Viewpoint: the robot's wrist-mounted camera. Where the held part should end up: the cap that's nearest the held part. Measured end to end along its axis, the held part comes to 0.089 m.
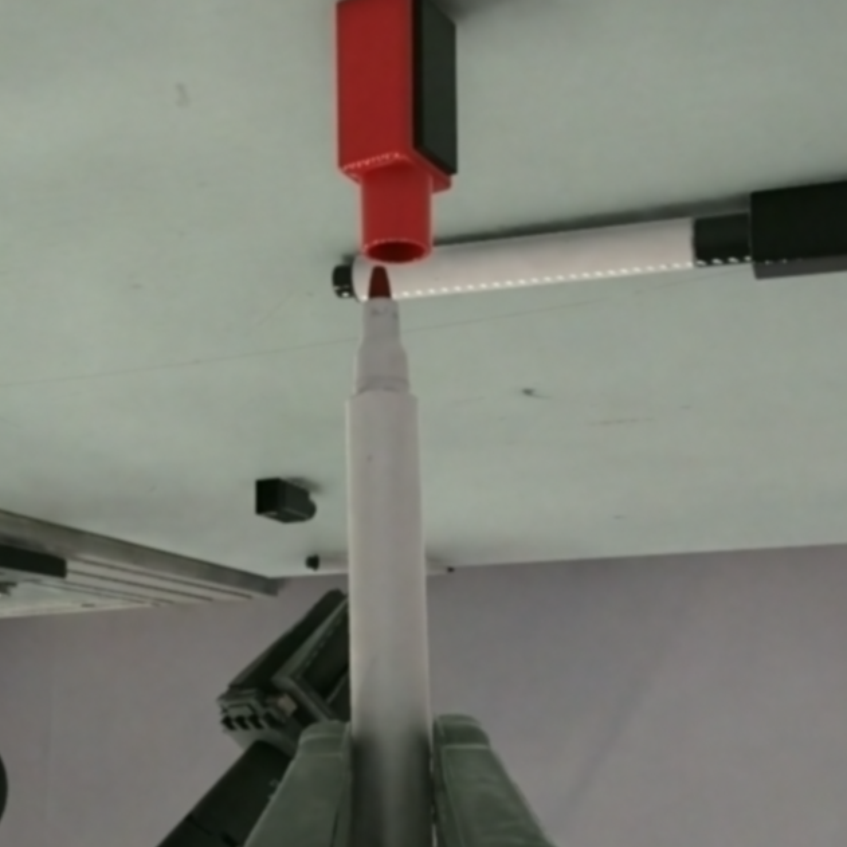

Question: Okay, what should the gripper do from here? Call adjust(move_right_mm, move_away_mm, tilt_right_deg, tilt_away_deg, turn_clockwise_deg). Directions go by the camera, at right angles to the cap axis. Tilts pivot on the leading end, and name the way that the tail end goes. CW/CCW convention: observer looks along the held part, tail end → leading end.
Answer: adjust(2.3, 1.8, -1, 5, 0)

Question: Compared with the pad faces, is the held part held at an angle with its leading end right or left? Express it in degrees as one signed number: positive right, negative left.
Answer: 0

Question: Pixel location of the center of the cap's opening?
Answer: (396, 252)

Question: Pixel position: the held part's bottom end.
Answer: (378, 267)

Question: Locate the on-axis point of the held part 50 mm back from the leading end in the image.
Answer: (389, 654)

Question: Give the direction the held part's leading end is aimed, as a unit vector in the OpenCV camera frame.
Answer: [-0.03, -0.97, 0.22]

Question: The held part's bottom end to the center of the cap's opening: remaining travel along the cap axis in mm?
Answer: 2.7 mm

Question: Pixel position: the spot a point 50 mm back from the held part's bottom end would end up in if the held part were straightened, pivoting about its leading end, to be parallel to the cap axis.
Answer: (383, 658)

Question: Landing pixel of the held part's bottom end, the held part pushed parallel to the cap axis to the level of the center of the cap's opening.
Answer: (378, 247)
